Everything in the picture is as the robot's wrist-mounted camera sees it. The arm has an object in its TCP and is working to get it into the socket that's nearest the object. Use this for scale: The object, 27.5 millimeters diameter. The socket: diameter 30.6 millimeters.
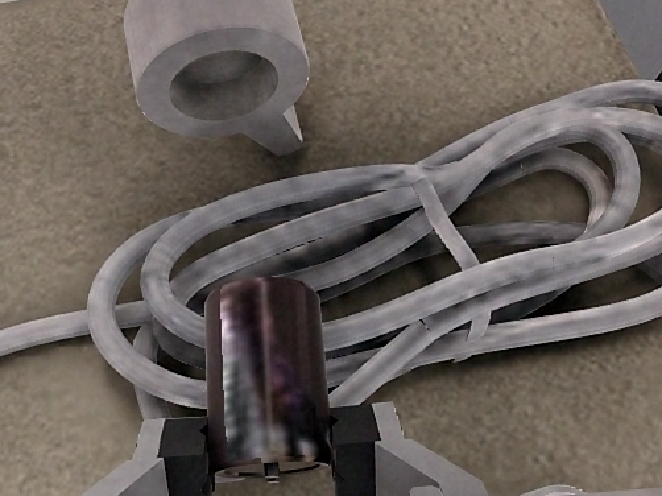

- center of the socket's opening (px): (224, 87)
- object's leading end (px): (261, 296)
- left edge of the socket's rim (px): (170, 99)
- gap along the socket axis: 64 mm
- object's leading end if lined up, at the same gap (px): (271, 301)
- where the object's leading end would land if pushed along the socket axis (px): (214, 77)
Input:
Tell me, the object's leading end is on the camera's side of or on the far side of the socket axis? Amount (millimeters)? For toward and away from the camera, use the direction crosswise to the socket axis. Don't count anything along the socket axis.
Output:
camera's side, 5 mm
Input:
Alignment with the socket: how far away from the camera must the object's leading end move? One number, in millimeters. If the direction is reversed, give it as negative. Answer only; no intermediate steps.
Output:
5
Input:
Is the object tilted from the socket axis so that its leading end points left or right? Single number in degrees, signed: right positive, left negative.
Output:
8.3
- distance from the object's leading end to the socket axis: 6 mm
